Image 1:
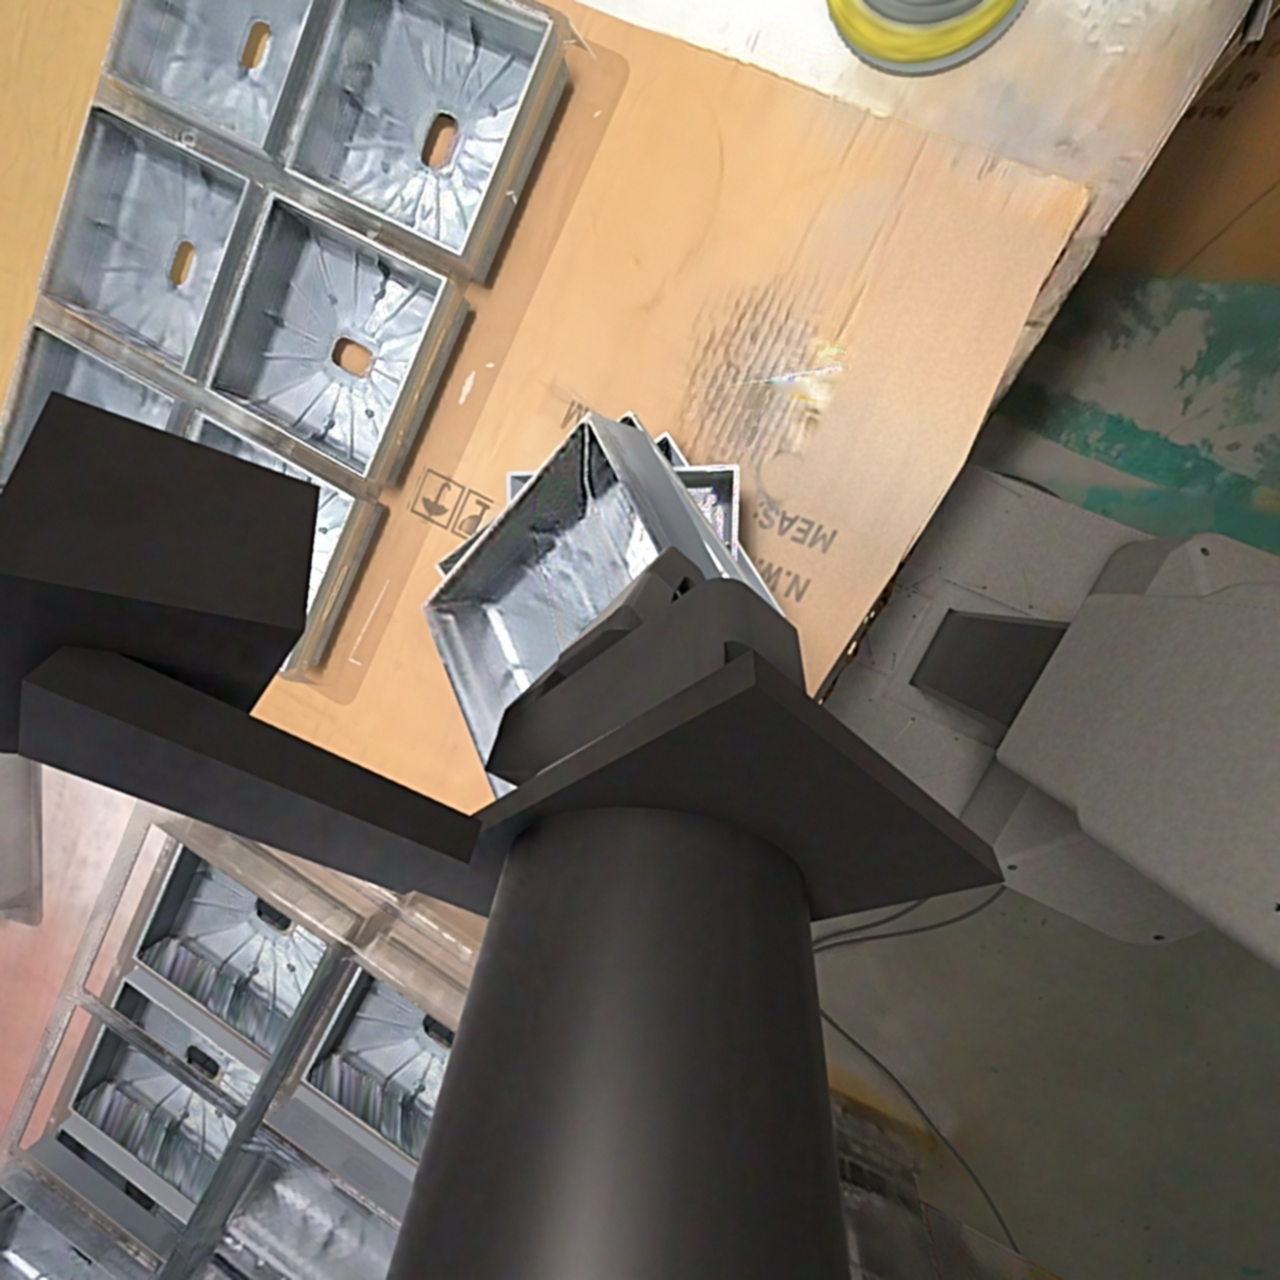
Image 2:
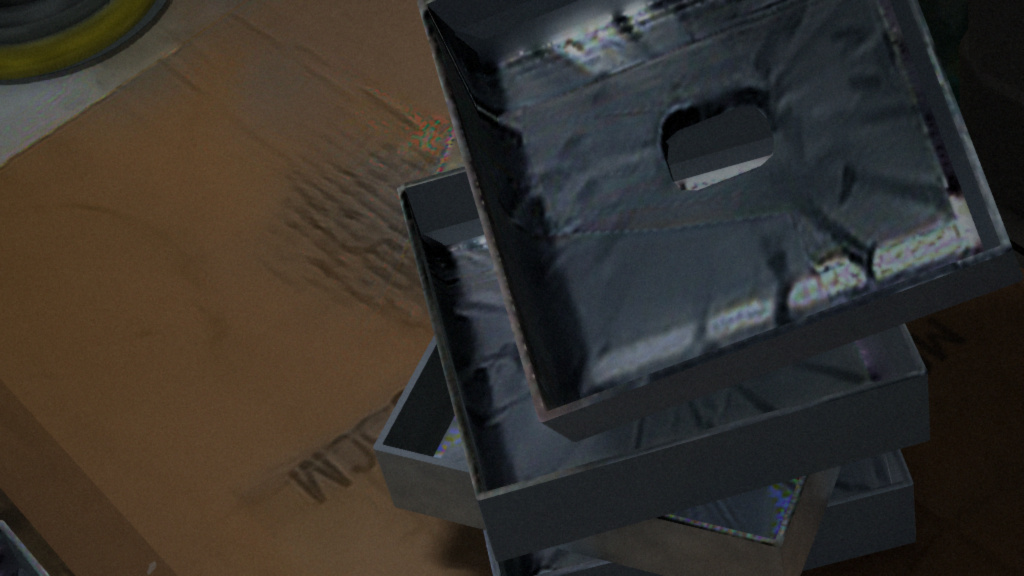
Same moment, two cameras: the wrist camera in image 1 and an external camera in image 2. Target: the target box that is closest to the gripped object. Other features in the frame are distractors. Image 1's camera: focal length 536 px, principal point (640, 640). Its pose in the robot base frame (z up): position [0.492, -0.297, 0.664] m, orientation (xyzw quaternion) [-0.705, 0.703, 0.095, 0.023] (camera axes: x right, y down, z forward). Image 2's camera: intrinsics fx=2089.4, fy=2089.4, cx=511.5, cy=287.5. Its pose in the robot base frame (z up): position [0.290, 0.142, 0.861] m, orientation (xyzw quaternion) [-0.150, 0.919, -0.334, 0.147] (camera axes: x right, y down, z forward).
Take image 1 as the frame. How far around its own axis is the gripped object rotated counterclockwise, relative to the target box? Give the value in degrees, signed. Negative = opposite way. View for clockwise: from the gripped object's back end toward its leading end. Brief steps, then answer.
Across its leading end, its midline runs from (548, 530) to (672, 801)
Matched to the target box, that would run from (544, 534) to (678, 798)
So it's rolled about 3° clockwise
Answer: -3
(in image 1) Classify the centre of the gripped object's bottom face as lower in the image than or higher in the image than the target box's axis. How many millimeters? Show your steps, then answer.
Leading end at (606, 656), target box at (600, 596)
Gap along the axis ≈ 44.2 mm
Pushed straight on, it lands at (625, 645)
Its miss has a component of 48.4 px down in the image
Scale that way ≈ 1.96 px/mm
Offset = 48.4 / 1.96 = 24.7 mm
Answer: 24.7 mm lower
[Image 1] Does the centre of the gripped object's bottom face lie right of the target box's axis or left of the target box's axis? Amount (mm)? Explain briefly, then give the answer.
Leading end at (606, 656), target box at (600, 596)
Gap along the axis ≈ 44.2 mm
Pushed straight on, it lands at (625, 645)
Its miss has a component of 24.9 px right
Scale that way ≈ 1.92 px/mm
Offset = 24.9 / 1.92 = 13.0 mm
Answer: 13.0 mm right
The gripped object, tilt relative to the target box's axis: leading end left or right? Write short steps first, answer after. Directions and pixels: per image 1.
Leading end at (606, 656)
10 mm back along its center line: (590, 659)
If it were straight, that would be at (600, 660)
The difference has a component of 11.1 px left
At about 2.36 px/mm, that's 11.1 / 2.36 = 4.7 mm
Its back end leans asin(4.7 / 10) = 28° that way, so its leading end points right
Answer: Right
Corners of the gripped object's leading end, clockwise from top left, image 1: (645, 430), (812, 741), (573, 843), (476, 603)
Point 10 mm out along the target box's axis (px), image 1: (596, 597)
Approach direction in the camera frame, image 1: [0.17, -0.10, 0.98]
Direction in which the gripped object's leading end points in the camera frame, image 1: [0.61, -0.08, 0.79]
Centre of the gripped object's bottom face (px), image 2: (721, 152)
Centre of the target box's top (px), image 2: (644, 273)
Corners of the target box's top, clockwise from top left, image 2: (394, 184), (789, 75), (930, 374), (475, 502)
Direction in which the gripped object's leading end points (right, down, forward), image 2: [0.33, 0.24, 0.91]
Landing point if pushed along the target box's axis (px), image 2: (735, 256)
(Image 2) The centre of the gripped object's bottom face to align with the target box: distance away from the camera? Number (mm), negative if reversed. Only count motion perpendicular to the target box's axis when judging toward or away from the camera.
-0.8
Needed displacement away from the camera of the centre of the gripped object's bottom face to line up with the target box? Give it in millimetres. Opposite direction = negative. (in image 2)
-0.8
